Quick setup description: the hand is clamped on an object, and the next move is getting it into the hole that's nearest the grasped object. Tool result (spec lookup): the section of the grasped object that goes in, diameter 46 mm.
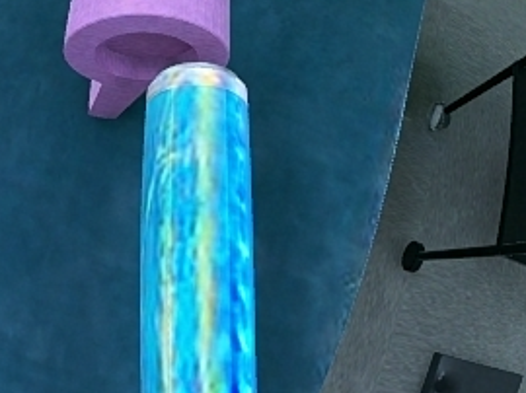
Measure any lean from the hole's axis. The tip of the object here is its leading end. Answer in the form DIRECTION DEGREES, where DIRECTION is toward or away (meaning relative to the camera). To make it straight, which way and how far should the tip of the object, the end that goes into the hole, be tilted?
toward 8.1

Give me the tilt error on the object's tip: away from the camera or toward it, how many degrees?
Away from the camera, 8.1°

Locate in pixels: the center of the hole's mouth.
(145, 58)

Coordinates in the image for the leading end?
(197, 86)

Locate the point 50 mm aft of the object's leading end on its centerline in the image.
(196, 187)

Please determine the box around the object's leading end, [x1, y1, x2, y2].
[152, 60, 241, 107]

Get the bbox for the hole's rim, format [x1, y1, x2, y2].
[93, 32, 198, 80]

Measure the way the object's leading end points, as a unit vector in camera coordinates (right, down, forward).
[-0.02, -0.97, 0.22]

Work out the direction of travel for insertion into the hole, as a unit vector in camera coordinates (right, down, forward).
[0.00, -1.00, 0.09]

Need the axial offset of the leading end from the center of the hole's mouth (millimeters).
14.7 mm

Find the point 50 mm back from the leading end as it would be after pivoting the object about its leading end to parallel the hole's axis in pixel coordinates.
(195, 191)

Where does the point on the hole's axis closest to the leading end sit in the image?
(144, 86)

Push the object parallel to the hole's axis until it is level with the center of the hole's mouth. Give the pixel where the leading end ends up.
(197, 58)
